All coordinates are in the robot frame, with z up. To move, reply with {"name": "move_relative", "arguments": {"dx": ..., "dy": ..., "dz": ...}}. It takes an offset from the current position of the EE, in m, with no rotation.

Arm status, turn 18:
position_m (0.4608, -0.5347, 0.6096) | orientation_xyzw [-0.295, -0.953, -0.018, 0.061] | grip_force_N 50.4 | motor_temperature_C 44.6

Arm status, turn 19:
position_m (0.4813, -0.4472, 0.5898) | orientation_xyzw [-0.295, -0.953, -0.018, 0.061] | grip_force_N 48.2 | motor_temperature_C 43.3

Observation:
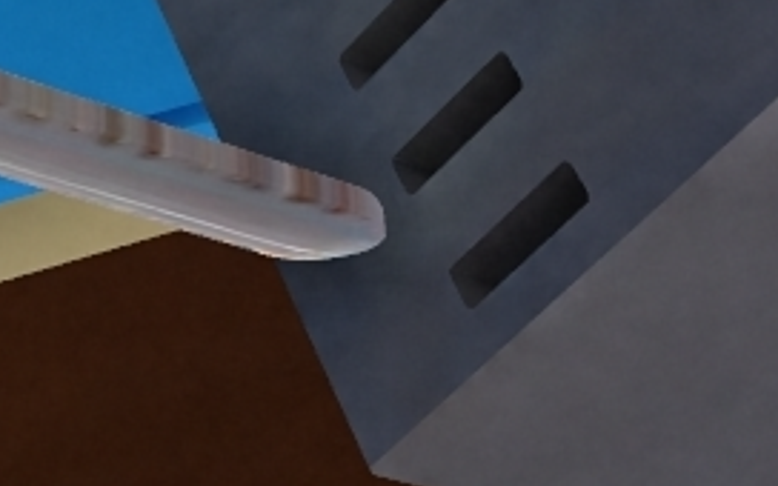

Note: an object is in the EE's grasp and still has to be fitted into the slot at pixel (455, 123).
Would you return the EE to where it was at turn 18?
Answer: {"name": "move_relative", "arguments": {"dx": -0.0205, "dy": -0.0875, "dz": 0.0198}}
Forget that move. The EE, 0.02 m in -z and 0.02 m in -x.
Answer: {"name": "move_relative", "arguments": {"dx": -0.0200, "dy": 0.0000, "dz": -0.0200}}
